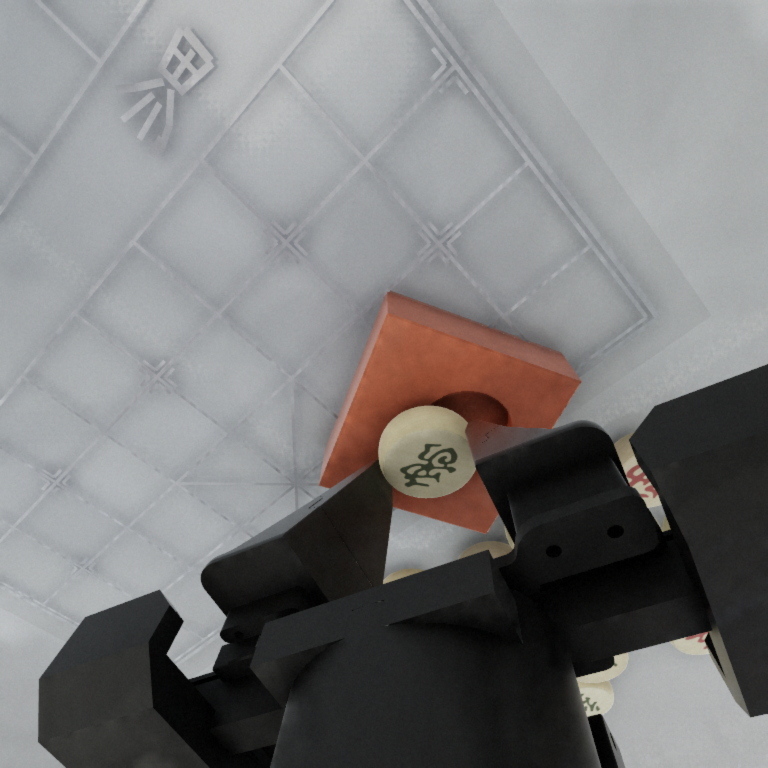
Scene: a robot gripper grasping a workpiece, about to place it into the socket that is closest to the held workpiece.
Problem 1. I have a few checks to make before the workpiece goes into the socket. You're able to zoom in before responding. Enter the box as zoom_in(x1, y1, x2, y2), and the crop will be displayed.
zoom_in(240, 300, 560, 620)
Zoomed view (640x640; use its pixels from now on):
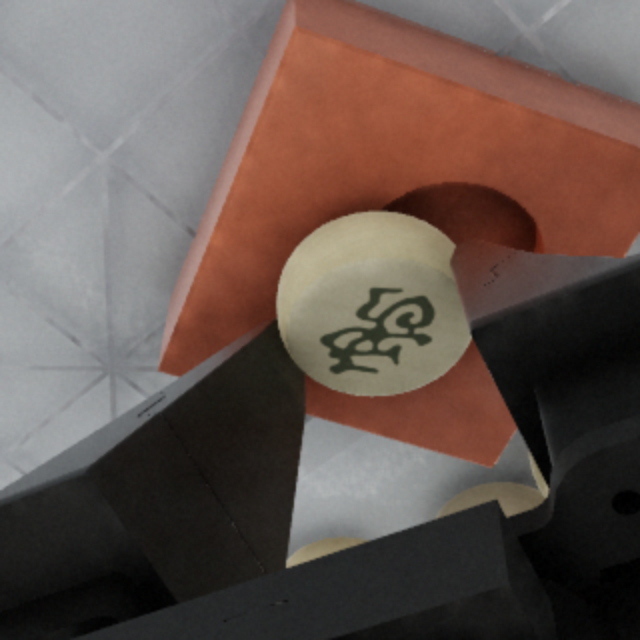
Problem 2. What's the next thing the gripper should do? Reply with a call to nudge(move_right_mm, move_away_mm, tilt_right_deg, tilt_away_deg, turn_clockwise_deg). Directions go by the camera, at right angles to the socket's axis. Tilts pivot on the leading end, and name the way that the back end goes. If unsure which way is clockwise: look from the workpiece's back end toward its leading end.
nudge(14.8, 3.2, 0, -6, 0)
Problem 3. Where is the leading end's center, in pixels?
(373, 282)
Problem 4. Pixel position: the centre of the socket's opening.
(448, 265)
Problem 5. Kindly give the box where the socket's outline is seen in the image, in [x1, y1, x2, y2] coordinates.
[353, 182, 544, 342]
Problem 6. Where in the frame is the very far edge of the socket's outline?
(460, 341)
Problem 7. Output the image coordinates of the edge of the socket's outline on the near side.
(435, 183)
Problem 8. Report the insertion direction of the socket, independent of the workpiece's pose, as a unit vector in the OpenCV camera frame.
[0.00, -0.47, 0.88]
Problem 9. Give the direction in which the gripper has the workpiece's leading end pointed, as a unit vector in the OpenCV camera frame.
[-0.02, -0.56, 0.83]
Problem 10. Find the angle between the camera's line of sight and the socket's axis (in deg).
34
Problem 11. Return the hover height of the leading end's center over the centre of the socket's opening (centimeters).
0.59
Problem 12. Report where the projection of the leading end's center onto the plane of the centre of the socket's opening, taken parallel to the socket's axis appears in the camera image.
(370, 265)
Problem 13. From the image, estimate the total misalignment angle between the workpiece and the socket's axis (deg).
6
